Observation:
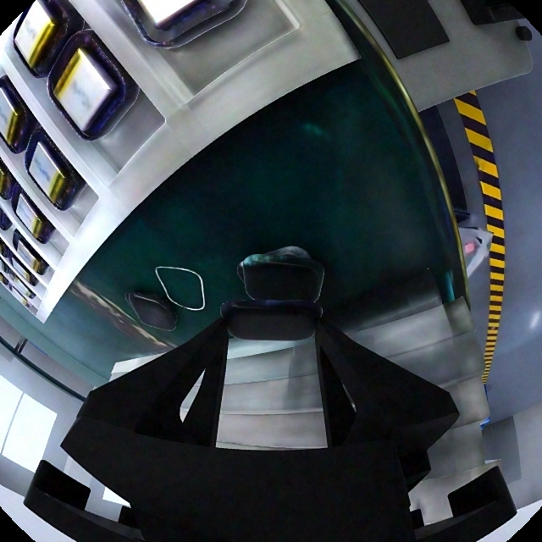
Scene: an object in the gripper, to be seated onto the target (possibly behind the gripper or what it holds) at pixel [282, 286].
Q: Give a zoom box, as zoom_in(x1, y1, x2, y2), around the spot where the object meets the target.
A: zoom_in(200, 210, 370, 380)
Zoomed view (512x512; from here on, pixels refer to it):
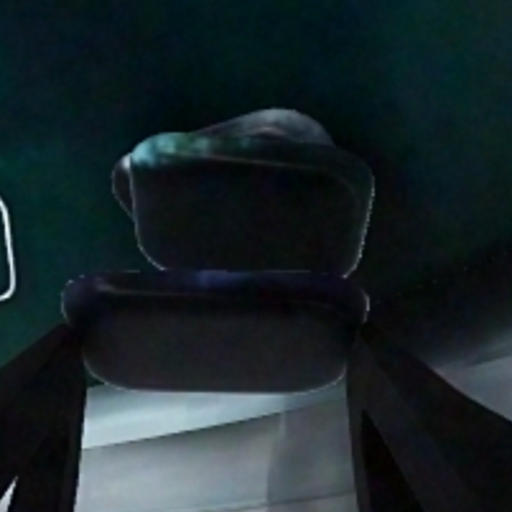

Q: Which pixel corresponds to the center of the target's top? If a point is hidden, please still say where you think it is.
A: [247, 228]

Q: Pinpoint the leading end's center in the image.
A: [215, 333]

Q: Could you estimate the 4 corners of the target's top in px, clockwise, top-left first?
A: [129, 150], [371, 170], [346, 294], [144, 275]

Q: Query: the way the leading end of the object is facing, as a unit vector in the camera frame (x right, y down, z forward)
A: [0.03, -0.78, 0.62]

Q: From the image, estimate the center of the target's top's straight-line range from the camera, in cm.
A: 14.2 cm

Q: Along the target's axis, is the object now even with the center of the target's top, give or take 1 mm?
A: no

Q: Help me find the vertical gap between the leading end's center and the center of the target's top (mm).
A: 29.2 mm

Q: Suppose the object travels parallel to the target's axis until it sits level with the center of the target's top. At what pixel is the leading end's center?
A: [235, 204]

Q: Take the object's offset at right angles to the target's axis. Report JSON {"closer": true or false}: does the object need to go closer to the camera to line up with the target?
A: {"closer": false}

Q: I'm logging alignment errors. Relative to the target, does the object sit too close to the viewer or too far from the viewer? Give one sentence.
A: It sits too close to the viewer.

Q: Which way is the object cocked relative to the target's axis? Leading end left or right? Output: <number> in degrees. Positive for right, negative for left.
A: -7

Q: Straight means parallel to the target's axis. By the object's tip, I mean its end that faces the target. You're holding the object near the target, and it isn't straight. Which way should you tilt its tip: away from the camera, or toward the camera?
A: away

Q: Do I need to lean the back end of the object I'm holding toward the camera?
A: Yes.

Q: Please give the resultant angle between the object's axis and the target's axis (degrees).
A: 10°
